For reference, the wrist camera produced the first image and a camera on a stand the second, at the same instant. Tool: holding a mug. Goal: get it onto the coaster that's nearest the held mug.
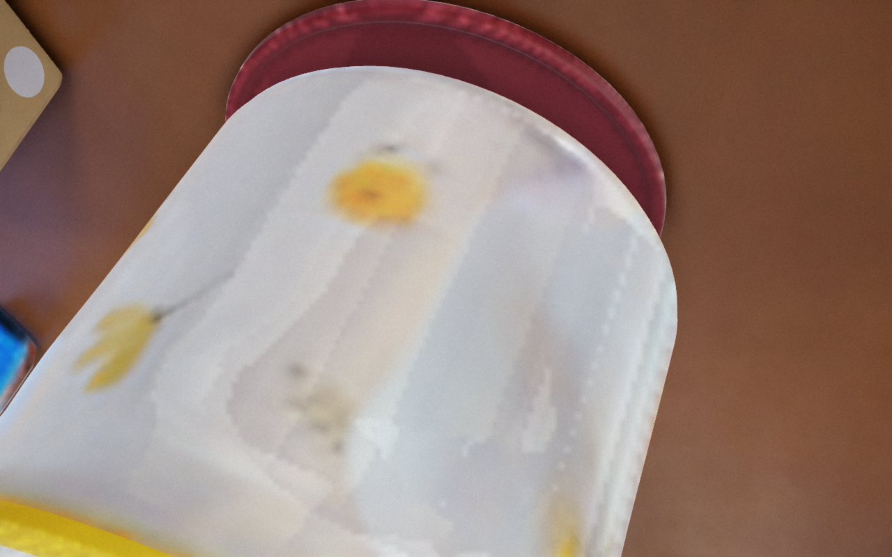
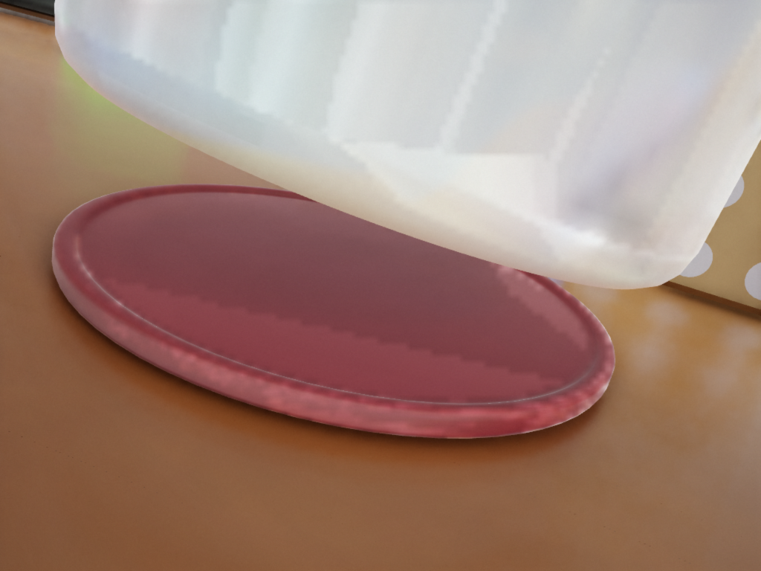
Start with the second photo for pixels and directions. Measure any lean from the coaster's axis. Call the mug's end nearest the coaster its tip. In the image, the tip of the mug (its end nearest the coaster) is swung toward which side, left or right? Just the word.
left
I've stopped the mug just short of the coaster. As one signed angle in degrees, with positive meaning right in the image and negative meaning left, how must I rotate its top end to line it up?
-7°
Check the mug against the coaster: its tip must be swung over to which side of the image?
Right
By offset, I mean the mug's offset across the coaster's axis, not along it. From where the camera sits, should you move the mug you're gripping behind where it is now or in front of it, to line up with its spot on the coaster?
Behind
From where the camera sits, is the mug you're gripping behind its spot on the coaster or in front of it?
In front
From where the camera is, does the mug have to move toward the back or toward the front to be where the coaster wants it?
back
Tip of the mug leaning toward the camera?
Yes
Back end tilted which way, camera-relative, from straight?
Away from the camera.
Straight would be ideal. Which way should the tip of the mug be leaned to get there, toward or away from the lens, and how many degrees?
Away from the lens, 2°
